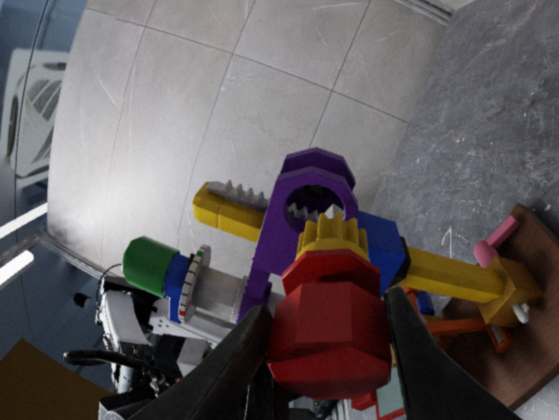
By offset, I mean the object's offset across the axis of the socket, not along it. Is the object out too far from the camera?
No
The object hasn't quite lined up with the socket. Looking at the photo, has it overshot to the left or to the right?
It has overshot to the right.
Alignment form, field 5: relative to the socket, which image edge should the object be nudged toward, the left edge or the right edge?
Left edge
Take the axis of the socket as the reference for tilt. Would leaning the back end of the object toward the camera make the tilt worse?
No
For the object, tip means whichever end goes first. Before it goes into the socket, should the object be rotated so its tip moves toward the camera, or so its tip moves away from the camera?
It should be rotated so its tip moves away from the camera.
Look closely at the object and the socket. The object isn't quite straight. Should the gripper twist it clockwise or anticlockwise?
anticlockwise
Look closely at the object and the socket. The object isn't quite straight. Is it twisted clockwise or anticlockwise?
clockwise
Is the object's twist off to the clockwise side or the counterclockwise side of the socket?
clockwise
